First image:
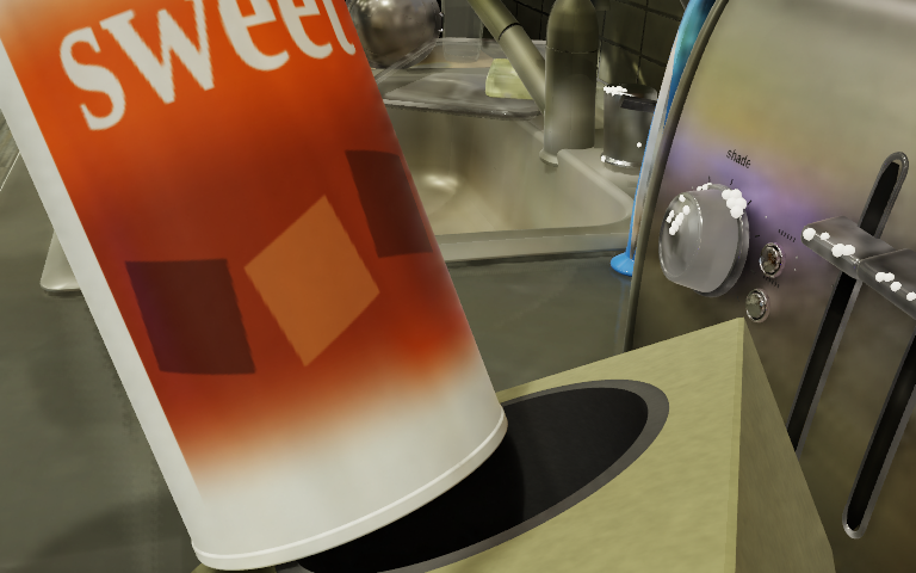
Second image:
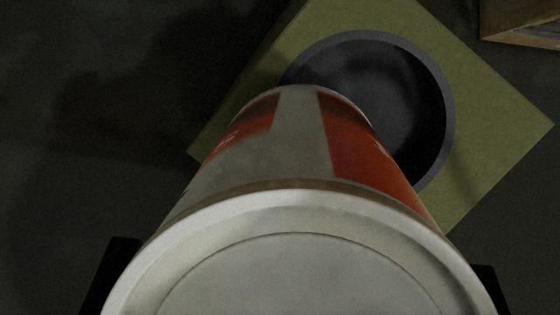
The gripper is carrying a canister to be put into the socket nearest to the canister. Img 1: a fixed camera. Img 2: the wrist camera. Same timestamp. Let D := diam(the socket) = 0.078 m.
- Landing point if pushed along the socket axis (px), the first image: [357, 485]
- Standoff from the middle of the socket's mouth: 0.18 cm
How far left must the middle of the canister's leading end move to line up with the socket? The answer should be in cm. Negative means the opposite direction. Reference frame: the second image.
-2.86
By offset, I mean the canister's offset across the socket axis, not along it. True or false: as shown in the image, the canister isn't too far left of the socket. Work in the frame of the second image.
False
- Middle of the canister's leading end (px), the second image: [299, 163]
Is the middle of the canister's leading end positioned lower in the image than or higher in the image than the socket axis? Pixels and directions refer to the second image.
Lower
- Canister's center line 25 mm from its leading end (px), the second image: [299, 176]
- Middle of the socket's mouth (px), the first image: [469, 469]
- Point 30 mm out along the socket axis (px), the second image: [366, 137]
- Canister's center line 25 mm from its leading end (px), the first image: [314, 380]
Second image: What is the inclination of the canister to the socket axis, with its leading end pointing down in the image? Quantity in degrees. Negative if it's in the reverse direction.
1
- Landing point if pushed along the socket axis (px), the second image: [299, 162]
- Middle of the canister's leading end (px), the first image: [354, 478]
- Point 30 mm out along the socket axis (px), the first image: [413, 338]
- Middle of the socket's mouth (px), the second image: [361, 124]
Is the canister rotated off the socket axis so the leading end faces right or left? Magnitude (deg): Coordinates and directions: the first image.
1° left
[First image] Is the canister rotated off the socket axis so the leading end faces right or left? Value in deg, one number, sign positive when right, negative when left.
-1
